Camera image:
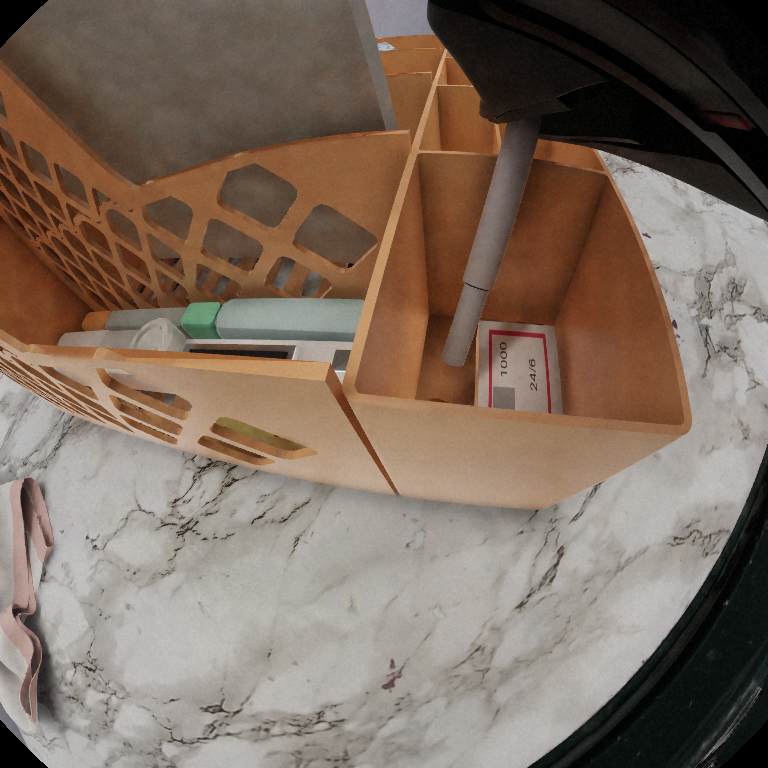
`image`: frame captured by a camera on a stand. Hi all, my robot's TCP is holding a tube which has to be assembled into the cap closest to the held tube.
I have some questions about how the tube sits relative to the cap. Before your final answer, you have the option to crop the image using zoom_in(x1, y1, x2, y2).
zoom_in(370, 260, 560, 450)
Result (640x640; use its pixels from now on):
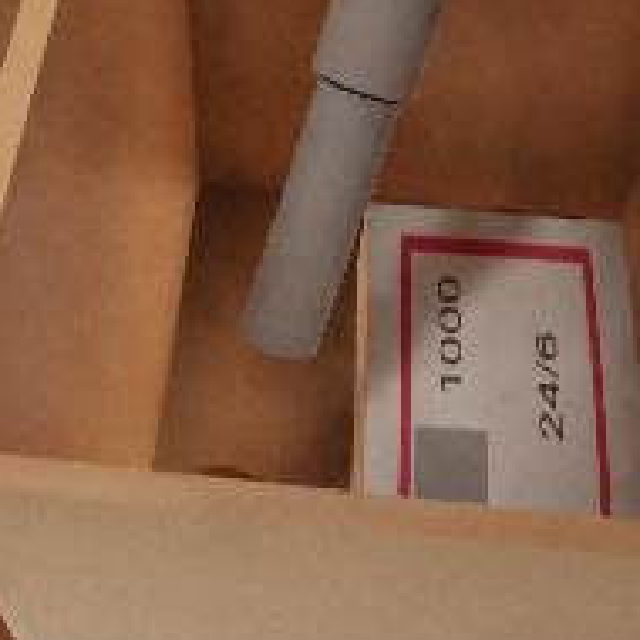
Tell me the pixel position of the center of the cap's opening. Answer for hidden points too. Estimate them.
(243, 486)
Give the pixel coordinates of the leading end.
(277, 339)
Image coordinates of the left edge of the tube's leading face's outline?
(239, 326)
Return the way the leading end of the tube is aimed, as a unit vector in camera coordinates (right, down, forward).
[-0.22, 0.84, 0.49]
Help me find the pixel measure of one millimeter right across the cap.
10.3
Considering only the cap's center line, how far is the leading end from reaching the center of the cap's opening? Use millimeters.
14 mm
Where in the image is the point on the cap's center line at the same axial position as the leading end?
(286, 350)
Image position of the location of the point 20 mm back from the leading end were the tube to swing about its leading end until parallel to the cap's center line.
(335, 137)
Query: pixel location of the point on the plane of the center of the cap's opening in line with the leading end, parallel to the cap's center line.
(236, 472)
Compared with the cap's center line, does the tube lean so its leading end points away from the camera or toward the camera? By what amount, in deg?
9 degrees away
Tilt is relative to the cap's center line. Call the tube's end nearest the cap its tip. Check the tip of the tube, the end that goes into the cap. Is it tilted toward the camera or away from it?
Away from it
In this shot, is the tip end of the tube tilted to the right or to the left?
It's tilted to the left.
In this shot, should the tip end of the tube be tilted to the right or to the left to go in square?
It should be tilted to the right.
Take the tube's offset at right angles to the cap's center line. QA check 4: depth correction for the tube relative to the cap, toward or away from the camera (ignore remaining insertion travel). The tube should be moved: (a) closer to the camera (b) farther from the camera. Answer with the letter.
a
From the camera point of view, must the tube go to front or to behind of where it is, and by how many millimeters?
To front, 3 mm
